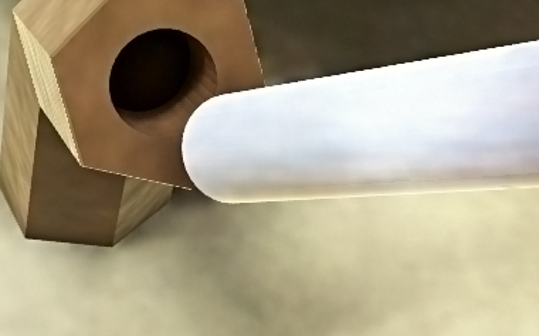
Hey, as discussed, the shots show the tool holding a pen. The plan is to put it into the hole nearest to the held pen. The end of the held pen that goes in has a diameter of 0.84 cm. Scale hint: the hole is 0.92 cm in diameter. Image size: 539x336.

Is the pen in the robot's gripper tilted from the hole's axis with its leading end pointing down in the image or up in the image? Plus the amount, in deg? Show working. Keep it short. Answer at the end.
Leading end at x=228, y=148
30 mm back along its center line: x=438, y=125
If it were straight, that would be at x=340, y=254
The difference has a component of 116.6 px up in the image
At about 15.6 px/mm, that's 116.6 / 15.6 = 7.5 mm
Its tail end leans asin(7.5 / 30) = 14° that way, so its leading end points down in the image
Answer: Down, 14 degrees

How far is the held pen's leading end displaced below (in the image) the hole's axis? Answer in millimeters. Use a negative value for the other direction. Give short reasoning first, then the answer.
Leading end at x=228, y=148, hole at x=163, y=83
Gap along the axis ≈ 13.7 mm
Pushed straight in, it lands at x=191, y=113
Its miss has a component of 31.8 px down in the image
Scale that way ≈ 11.65 px/mm
Offset = 31.8 / 11.65 = 2.7 mm
Answer: +2.7

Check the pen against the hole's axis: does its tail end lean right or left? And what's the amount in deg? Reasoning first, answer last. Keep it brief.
Leading end at x=228, y=148
30 mm back along its center line: x=438, y=125
If it were straight, that would be at x=340, y=254
The difference has a component of 104.9 px right
At about 15.31 px/mm, that's 104.9 / 15.31 = 6.9 mm
Its tail end leans asin(6.9 / 30) = 13° that way, so its leading end points left
Answer: Right, 13 degrees

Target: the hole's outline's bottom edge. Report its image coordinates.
x=164, y=137

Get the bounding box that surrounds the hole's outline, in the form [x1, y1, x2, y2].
[109, 28, 217, 136]

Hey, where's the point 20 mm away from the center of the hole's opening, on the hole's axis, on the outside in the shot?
x=217, y=133

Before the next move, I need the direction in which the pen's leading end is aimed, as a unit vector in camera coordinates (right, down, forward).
[-0.45, 0.10, 0.89]
